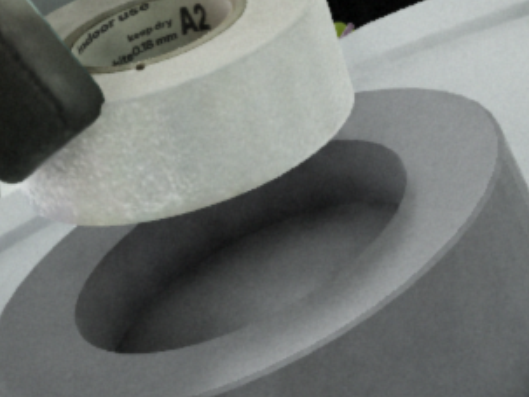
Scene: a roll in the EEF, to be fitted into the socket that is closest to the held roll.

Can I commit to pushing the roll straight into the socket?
Not yet. Swing the roll's tail end 8° left, pivoting on its bottom. Then guide it straight in.
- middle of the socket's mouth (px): [238, 242]
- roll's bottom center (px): [188, 142]
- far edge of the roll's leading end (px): [159, 88]
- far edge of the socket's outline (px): [206, 180]
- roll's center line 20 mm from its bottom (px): [150, 28]
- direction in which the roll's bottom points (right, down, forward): [0.29, 0.87, 0.39]
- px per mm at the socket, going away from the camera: 2.5
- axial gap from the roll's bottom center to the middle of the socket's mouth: 18.9 mm
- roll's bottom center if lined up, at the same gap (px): [188, 145]
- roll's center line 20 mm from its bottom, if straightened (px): [132, 35]
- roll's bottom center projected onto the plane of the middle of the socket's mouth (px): [238, 240]
